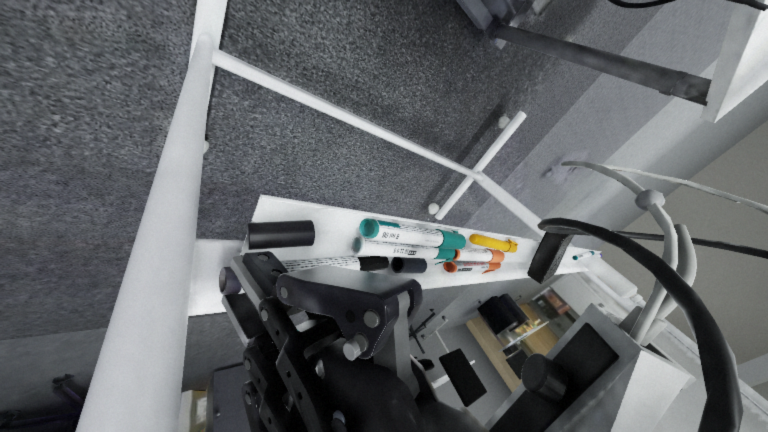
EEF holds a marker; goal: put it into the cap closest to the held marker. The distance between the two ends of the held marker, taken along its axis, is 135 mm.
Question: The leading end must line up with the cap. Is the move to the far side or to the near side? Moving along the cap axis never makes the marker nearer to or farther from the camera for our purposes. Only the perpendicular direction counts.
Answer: far side

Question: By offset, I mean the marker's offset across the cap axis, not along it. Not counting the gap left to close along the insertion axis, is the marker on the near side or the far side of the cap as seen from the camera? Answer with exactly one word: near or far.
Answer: near

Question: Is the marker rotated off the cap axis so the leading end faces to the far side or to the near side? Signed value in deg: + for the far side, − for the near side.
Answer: +3

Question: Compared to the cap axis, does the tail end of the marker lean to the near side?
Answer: yes

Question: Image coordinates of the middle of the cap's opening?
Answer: (397, 263)

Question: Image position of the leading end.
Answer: (383, 262)

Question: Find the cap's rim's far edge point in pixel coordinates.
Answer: (392, 263)

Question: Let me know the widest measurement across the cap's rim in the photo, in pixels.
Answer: 15 px

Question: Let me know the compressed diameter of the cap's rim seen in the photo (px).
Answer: 10 px

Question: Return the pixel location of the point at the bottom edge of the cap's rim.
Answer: (397, 271)

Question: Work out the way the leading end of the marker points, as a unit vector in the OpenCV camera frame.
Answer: [0.68, 0.07, 0.73]

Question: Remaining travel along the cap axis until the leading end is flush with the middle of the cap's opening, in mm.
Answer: 25.5 mm

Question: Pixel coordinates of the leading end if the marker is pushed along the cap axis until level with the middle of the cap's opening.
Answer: (401, 263)

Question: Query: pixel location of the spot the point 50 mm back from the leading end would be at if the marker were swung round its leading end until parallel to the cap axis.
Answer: (341, 259)

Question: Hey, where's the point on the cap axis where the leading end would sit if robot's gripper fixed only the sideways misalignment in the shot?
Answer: (380, 262)
